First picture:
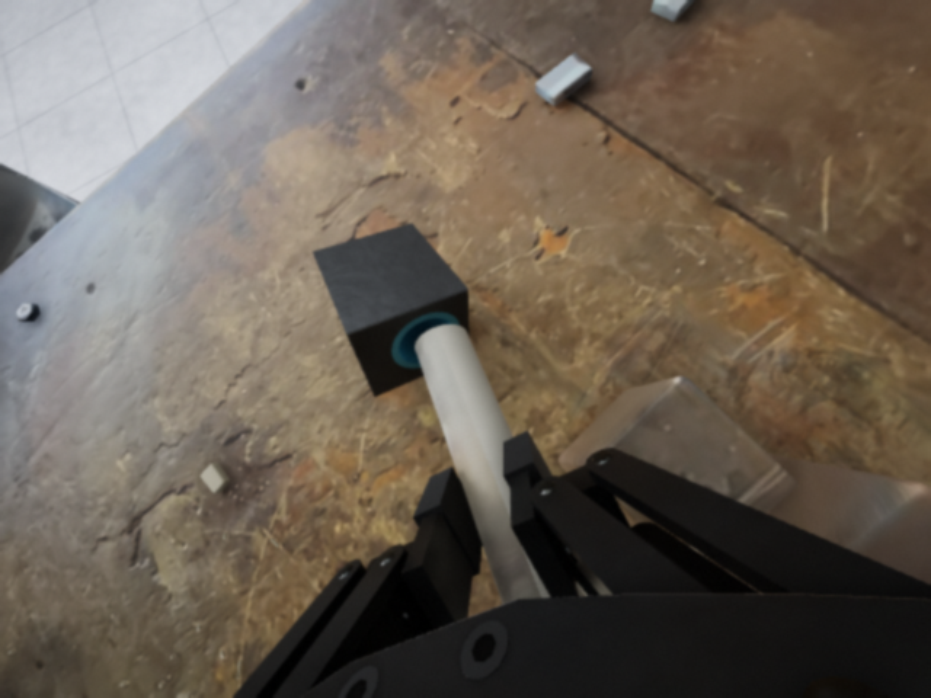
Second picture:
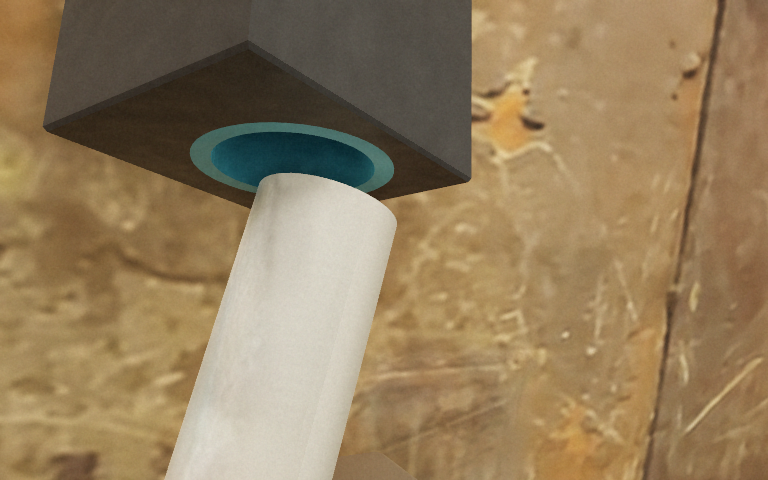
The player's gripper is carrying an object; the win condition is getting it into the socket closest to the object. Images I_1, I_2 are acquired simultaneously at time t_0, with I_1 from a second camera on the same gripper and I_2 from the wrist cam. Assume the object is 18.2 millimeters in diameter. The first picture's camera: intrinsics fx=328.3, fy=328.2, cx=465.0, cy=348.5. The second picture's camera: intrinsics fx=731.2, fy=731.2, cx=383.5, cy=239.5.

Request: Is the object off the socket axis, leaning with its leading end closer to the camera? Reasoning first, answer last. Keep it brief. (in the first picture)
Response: If it were straight, the object would be seen about 51° from end-on
It's seen about 58° from end-on
Its rear end leans 58 - 51 = 7° farther from the camera, so its leading end points closer to the camera
So: yes
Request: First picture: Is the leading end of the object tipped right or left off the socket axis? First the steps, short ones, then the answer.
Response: Leading end at (441, 340)
50 mm back along its center line: (499, 490)
If it were straight, that would be at (527, 471)
The difference has a component of 35.0 px left
At about 3.92 px/mm, that's 35.0 / 3.92 = 8.9 mm
Its rear end leans asin(8.9 / 50) = 10° that way, so its leading end points right
So: right
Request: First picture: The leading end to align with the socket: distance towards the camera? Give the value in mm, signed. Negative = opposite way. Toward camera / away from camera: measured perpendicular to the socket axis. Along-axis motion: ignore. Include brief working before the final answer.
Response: The first picture: leading end at (441, 340), socket at (427, 341)
The second picture: leading end at (328, 204), socket at (293, 165)
Let g be the gap along the axis, d the offset away from the first picture's camera, and s the offset to the right in the first picture
s ≈ 4.1 mm
In the first picture it looks 2.2 mm out along the axis: 0.76 g + 0.64 d - 0.02 s = 2.2
In the second picture it looks 4.8 mm across the axis (right is positive): -0.49 d + 0.87 s = 4.8
Solving: g = 5.1 mm, d = -2.5 mm
So: -2.5
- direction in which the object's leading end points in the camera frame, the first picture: [-0.34, -0.80, 0.49]
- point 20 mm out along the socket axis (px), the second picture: (282, 319)
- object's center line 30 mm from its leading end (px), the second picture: (260, 441)
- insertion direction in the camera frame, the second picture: [0.03, -0.96, 0.28]
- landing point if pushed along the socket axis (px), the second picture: (330, 168)
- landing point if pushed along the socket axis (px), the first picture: (435, 331)
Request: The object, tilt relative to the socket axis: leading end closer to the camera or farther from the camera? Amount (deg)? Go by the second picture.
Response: 0°
